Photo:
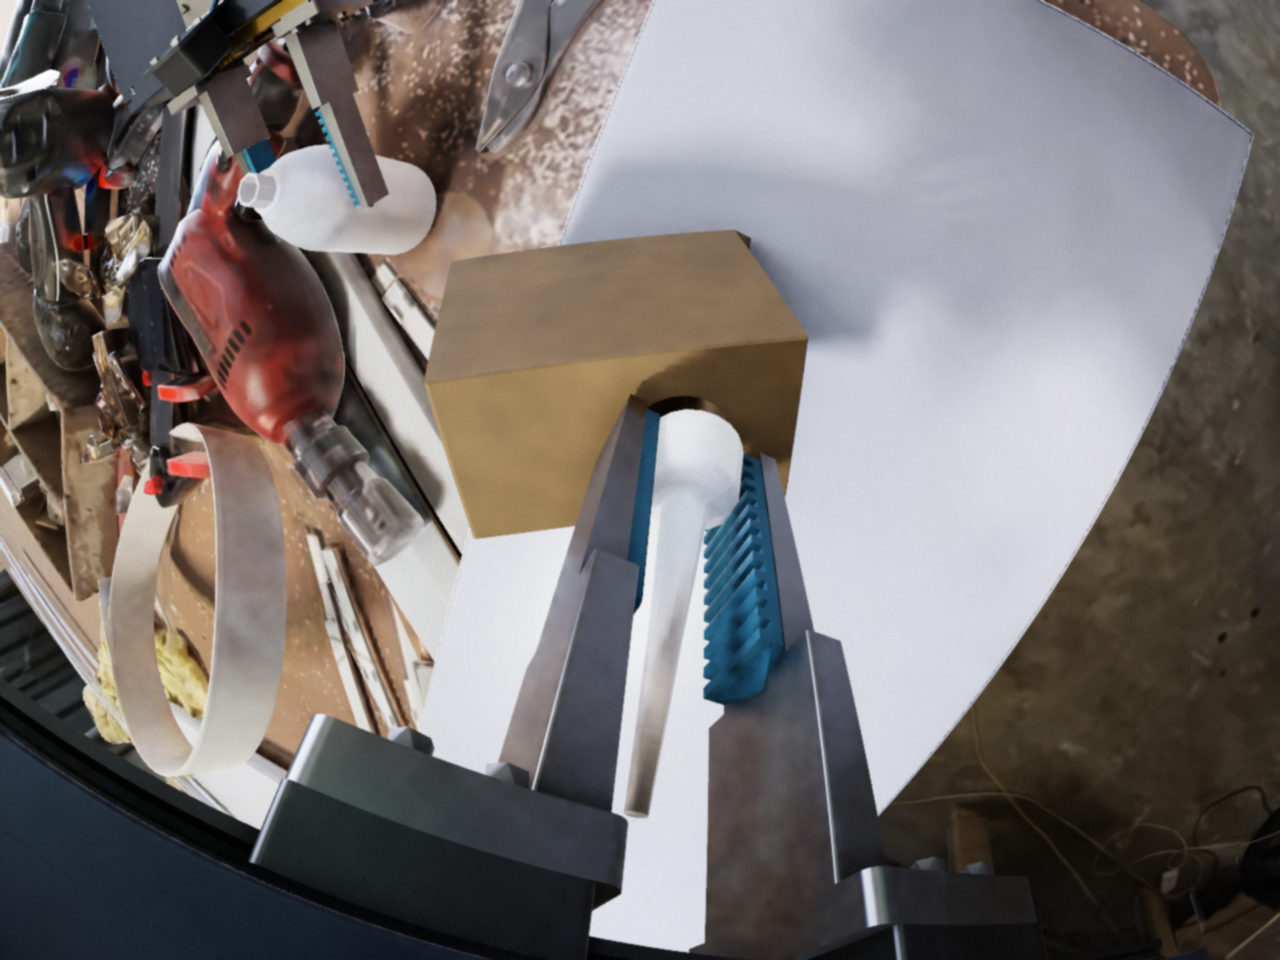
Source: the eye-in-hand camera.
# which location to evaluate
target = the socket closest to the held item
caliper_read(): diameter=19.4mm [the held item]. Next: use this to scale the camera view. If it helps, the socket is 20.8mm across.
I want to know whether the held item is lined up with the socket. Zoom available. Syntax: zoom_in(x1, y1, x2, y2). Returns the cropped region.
zoom_in(440, 230, 1050, 840)
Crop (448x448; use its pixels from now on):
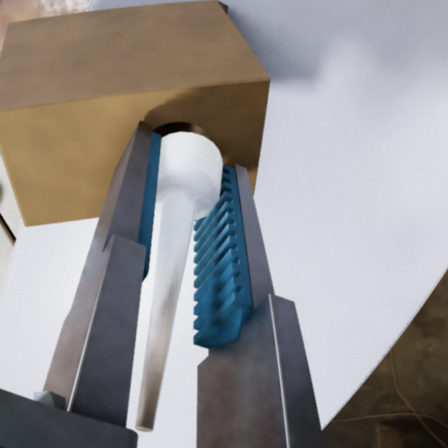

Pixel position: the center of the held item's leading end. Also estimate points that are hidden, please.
(186, 160)

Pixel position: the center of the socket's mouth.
(174, 152)

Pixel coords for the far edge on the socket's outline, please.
(182, 177)

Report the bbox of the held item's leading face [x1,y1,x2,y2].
[150, 131, 222, 186]

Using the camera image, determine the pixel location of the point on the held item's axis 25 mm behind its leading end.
(175, 233)

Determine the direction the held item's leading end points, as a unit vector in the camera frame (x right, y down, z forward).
[0.15, -0.70, 0.70]

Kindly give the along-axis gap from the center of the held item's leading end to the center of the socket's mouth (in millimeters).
7 mm

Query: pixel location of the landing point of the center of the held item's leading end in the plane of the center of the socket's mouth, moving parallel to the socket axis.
(180, 142)

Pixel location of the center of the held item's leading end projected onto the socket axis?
(179, 169)

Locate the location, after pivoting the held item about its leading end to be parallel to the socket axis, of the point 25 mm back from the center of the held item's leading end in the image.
(208, 231)

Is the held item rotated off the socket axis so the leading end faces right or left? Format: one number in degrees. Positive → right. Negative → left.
+17

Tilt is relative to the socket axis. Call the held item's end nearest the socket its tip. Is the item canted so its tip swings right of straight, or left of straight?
Right

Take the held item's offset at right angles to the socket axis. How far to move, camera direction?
3 mm away from the camera.

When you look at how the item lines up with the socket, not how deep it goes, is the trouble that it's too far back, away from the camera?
No
